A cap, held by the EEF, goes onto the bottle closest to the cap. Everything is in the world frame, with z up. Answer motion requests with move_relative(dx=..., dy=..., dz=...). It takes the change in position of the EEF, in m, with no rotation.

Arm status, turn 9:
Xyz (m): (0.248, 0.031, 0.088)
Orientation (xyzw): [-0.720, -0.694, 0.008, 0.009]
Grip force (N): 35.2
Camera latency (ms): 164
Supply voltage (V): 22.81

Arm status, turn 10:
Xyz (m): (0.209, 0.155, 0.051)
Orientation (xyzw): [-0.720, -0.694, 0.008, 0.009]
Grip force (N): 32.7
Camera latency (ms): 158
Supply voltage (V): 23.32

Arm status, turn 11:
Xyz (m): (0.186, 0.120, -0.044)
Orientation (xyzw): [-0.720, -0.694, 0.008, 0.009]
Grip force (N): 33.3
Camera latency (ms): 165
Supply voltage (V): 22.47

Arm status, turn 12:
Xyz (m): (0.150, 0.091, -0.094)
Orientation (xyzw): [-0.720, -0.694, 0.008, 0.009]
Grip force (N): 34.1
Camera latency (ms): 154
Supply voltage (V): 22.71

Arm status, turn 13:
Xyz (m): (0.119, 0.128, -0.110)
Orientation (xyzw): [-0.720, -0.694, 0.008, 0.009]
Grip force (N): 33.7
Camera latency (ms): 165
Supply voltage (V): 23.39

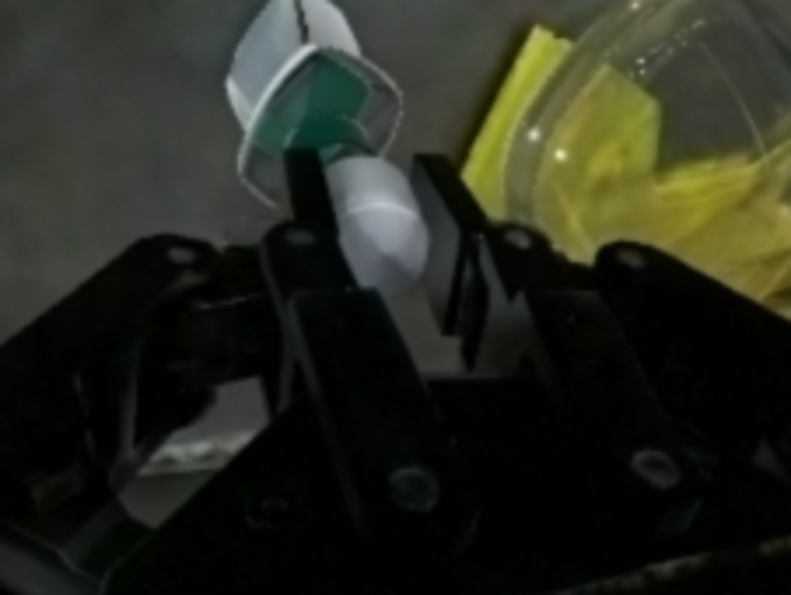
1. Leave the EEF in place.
move_relative(dx=0.000, dy=0.000, dz=0.000)

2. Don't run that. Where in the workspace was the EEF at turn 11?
(0.186, 0.120, -0.044)

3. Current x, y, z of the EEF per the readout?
(0.119, 0.128, -0.110)
